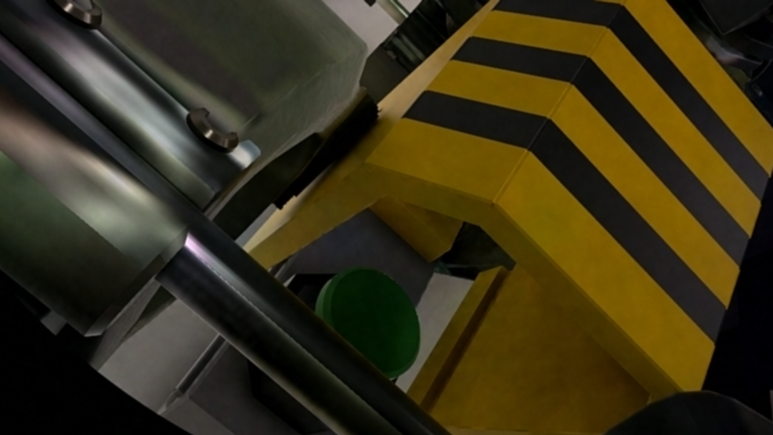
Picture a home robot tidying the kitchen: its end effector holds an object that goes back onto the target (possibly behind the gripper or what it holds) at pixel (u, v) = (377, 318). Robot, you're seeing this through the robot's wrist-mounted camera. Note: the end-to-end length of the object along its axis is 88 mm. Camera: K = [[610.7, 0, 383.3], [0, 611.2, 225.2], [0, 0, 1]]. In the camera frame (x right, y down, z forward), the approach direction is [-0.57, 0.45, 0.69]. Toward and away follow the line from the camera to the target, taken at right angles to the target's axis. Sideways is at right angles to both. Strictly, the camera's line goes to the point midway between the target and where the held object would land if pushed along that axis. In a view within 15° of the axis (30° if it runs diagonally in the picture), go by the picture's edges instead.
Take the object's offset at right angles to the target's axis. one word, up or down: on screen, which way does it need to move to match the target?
down
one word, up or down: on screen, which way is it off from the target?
up
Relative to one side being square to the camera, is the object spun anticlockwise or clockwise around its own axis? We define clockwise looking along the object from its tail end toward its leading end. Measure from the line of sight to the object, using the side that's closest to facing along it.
anticlockwise
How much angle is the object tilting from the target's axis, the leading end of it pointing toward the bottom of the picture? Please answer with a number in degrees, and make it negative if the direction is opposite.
-7
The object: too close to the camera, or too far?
Too close
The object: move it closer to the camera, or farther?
Farther
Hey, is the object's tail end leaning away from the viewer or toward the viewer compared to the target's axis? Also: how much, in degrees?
toward, 15 deg
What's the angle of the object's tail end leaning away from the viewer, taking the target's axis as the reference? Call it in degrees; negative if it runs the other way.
-15
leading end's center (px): (369, 280)
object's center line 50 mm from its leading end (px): (490, 233)
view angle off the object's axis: 28 deg
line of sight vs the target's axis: 41 deg
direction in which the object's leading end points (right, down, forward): [-0.46, 0.25, 0.85]
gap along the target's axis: 10.0 mm
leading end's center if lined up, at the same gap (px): (399, 305)
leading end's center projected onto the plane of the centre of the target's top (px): (348, 295)
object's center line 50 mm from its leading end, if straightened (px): (509, 182)
